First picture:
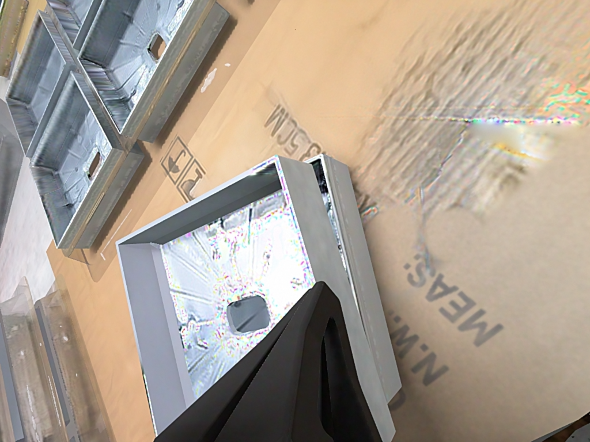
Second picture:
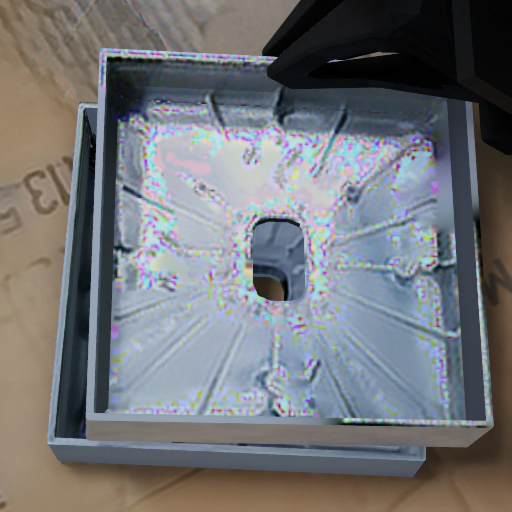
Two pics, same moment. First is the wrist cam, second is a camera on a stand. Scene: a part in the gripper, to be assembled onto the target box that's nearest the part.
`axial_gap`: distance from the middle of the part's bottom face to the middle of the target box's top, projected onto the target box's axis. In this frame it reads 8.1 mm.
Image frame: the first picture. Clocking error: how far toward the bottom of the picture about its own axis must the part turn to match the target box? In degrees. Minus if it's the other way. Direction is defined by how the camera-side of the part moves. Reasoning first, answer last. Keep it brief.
Across its leading end, its midline runs from (223, 207) to (281, 433)
Matched to the target box, that would run from (227, 205) to (277, 433)
So it's rolled about 3° toward the top of the picture
So: +3

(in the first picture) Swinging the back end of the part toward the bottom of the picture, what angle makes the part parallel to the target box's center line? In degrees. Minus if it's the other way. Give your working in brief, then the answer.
Leading end at (250, 314)
30 mm back along its center line: (212, 328)
If it were straight, that would be at (211, 323)
The difference has a component of 5.0 px toward the bottom of the picture
At about 2.06 px/mm, that's 5.0 / 2.06 = 2.4 mm
Its back end leans asin(2.4 / 30) = 5° that way, so its leading end points toward the top of the picture
So: -5

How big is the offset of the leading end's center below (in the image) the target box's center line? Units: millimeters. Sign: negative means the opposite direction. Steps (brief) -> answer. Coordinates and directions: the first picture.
Leading end at (250, 314), target box at (254, 292)
Gap along the axis ≈ 8.1 mm
Pushed straight on, it lands at (259, 311)
Its miss has a component of 20.0 px toward the bottom of the picture
Scale that way ≈ 1.7 px/mm
Offset = 20.0 / 1.7 = 11.8 mm
So: +11.8

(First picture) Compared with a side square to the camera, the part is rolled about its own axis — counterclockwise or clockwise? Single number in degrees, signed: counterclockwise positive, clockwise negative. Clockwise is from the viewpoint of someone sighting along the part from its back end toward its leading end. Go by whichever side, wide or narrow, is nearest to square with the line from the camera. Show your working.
Across its leading end, its midline runs from (223, 207) to (281, 433)
Square to the camera, that would run from (216, 211) to (290, 432)
So it's rolled about 5° clockwise
So: -5

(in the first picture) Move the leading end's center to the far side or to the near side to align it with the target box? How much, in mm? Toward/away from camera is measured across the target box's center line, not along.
Far side, 1.7 mm

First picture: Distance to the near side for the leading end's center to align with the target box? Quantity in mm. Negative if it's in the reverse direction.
-1.7

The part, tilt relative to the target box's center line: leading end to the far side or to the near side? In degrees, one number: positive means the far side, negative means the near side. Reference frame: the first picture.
0
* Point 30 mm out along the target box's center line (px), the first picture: (217, 298)
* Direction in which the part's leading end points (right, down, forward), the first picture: [0.53, -0.01, 0.85]
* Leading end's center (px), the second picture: (278, 262)
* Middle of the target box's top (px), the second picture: (244, 273)
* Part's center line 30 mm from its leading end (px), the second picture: (289, 232)
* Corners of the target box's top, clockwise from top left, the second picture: (78, 100), (426, 116), (427, 462), (45, 445)
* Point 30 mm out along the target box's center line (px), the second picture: (246, 244)
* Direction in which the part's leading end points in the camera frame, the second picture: [-0.10, 0.34, 0.94]
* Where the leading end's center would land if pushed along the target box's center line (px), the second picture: (277, 270)
